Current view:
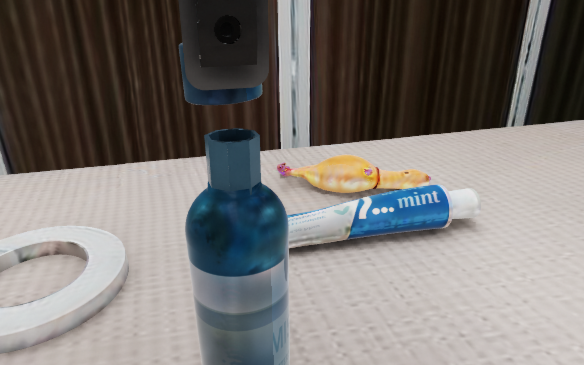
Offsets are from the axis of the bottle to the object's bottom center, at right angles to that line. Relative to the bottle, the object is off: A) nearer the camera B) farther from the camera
A
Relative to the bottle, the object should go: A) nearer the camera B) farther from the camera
B
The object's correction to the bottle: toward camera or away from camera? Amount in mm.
Away from camera, 7.1 mm.
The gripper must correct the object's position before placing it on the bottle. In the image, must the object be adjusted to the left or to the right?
To the right
